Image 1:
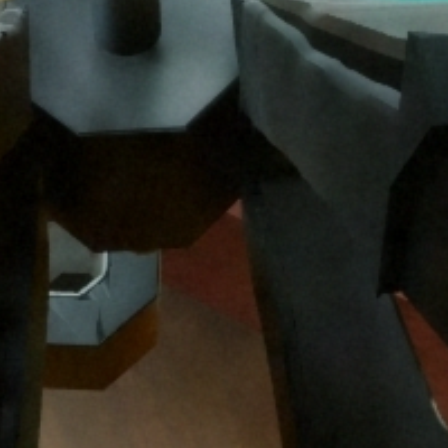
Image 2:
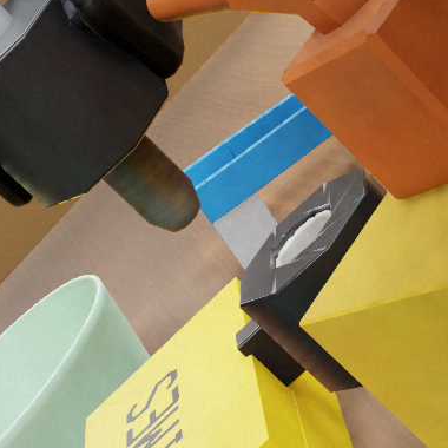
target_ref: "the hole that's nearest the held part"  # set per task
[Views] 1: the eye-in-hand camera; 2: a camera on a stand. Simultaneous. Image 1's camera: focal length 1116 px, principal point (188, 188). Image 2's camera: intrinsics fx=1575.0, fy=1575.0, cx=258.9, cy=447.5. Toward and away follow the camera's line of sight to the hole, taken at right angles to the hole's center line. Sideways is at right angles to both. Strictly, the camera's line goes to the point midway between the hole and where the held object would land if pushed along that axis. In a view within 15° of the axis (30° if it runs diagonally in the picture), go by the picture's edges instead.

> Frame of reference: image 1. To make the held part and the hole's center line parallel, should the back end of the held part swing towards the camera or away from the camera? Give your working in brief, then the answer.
If it were straight, the held part would be seen about 24° from end-on
It's seen about 31° from end-on
Its back end leans 31 - 24 = 7° away from the camera, so its leading end points towards the camera
So: towards

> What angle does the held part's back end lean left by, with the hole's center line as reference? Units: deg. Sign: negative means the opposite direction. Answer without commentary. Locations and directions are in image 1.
1

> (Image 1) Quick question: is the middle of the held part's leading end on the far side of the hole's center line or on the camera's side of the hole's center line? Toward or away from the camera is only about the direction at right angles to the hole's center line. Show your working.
Image 1: leading end at (144, 234), hole at (66, 255)
Image 2: leading end at (187, 218), hole at (300, 236)
Let g be the gap along the axis, d the offset away from image 1's camera, and s the offset to the right in image 1
s ≈ 8.0 mm
In image 1 it looks 0.5 mm out along the axis: 0.39 g + 0.92 d - 0.08 s = 0.5
In image 2 it looks 10.9 mm out along the axis: 0.96 g - 0.28 d + 0.03 s = 10.9
Solving: g = 10.2 mm, d = -3.1 mm
So: camera's side

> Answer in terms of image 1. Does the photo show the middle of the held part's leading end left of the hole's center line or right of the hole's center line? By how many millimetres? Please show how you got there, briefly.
Leading end at (144, 234), hole at (66, 255)
Gap along the axis ≈ 10.2 mm
Pushed straight in, it lands at (145, 273)
Its miss has a component of 76.5 px right
Scale that way ≈ 9.53 px/mm
Offset = 76.5 / 9.53 = 8.0 mm
So: right, 8.0 mm
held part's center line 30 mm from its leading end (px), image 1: (127, 29)
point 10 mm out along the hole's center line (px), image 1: (58, 215)
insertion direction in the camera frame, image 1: [-0.02, 0.44, 0.90]
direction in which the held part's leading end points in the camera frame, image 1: [0.01, 0.54, 0.84]
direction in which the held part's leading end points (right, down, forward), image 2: [0.66, 0.59, 0.46]
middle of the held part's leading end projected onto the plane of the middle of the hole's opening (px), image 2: (247, 276)

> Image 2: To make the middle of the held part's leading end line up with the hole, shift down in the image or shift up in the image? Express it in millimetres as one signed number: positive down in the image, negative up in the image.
-7.6

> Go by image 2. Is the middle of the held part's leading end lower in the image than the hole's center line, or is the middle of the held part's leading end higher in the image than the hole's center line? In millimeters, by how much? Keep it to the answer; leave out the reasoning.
lower, 7.6 mm

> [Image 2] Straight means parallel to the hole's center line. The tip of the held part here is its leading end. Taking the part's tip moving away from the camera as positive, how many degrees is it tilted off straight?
7°

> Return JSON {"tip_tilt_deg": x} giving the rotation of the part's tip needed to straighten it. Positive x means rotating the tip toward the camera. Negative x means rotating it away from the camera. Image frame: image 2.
{"tip_tilt_deg": 7}
